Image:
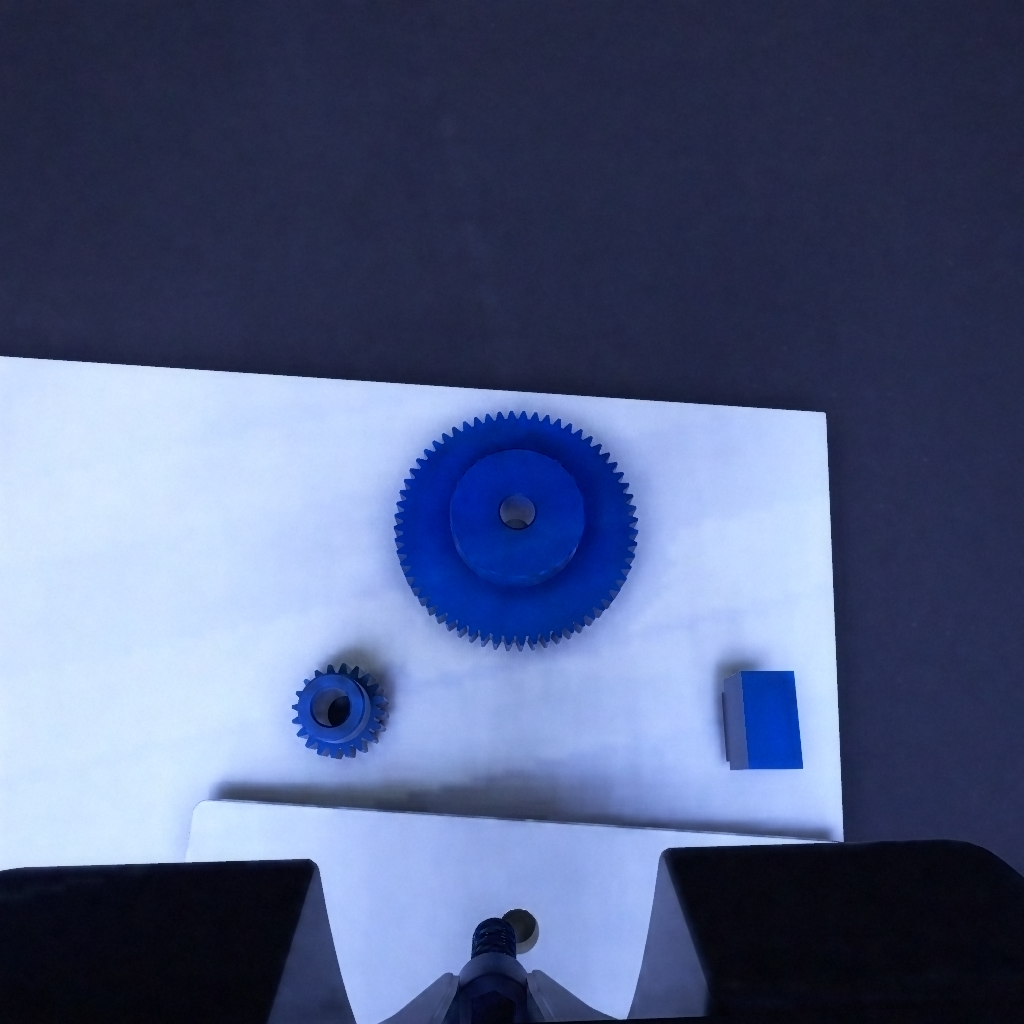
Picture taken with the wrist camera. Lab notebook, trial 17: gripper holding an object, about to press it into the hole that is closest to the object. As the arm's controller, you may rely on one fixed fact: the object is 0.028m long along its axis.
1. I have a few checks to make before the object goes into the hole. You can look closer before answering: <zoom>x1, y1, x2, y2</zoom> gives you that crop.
<zoom>380, 794, 610, 1024</zoom>
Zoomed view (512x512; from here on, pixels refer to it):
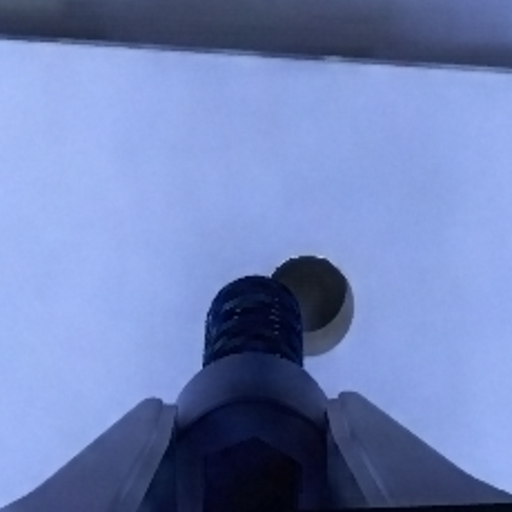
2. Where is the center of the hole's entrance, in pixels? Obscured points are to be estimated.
x=307, y=305
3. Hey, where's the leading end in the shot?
x=254, y=321
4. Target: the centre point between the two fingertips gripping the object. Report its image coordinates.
x=244, y=447
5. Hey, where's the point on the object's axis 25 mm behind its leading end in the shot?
x=251, y=468
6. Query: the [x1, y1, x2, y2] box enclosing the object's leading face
[206, 271, 302, 370]
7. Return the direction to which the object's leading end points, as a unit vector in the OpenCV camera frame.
[-0.01, 0.05, 1.00]
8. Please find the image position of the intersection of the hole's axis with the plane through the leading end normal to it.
x=318, y=362
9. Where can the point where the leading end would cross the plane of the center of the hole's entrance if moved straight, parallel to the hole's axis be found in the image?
x=253, y=270
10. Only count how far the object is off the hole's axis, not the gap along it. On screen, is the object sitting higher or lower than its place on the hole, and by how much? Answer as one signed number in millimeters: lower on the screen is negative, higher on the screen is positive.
+3.2 mm
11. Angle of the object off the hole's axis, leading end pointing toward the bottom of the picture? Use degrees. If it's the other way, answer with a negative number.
-14
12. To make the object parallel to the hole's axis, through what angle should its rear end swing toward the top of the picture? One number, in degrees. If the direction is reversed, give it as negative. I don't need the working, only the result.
+14
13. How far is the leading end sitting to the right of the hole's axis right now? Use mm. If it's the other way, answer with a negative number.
-5.4
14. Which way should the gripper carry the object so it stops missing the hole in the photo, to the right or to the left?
It should carry it to the right.
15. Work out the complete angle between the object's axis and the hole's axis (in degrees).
14°
